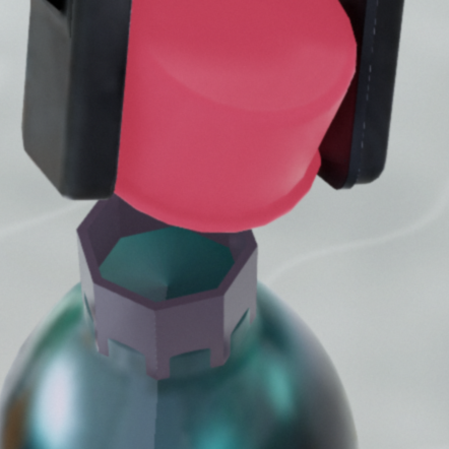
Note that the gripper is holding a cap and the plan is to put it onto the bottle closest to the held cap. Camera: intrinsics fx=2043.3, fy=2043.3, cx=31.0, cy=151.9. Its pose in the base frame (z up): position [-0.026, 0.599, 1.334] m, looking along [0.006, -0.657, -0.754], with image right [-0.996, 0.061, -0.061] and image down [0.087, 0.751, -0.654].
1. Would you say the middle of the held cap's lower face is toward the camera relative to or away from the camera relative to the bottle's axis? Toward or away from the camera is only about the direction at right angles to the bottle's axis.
toward

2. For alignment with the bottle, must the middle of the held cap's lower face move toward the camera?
no

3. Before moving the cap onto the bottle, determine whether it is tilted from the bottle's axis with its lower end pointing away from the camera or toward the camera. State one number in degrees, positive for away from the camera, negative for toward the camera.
3

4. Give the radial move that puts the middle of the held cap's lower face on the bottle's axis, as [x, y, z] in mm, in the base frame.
[3.2, -9.6, 0.0]

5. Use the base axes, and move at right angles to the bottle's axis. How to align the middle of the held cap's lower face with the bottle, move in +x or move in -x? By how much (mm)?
+x, 3.2 mm

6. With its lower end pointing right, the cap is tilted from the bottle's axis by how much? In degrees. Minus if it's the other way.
-15

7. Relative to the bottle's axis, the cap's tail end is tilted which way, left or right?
right

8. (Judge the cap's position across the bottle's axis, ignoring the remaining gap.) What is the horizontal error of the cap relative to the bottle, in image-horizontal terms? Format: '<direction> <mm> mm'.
right 4.2 mm

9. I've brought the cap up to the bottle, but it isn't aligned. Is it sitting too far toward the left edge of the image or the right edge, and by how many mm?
The right edge, 4.2 mm

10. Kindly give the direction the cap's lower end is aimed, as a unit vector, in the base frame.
[0.26, -0.07, -0.96]

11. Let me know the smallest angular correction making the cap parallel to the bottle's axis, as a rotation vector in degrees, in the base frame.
[4, 15, 0]

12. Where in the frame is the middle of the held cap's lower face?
(195, 128)

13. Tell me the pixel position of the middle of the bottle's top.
(165, 236)

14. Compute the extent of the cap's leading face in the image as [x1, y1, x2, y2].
[69, 30, 318, 234]

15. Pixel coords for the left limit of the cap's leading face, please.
(69, 109)

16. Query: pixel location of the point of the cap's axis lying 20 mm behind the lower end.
(239, 28)

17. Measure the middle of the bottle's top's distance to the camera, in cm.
29.4 cm

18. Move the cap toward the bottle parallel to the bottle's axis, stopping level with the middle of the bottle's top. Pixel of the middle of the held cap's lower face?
(195, 288)

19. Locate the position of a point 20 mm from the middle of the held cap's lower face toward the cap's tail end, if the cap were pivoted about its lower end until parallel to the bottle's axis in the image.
(195, 19)

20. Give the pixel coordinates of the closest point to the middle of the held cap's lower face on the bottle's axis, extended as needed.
(162, 76)
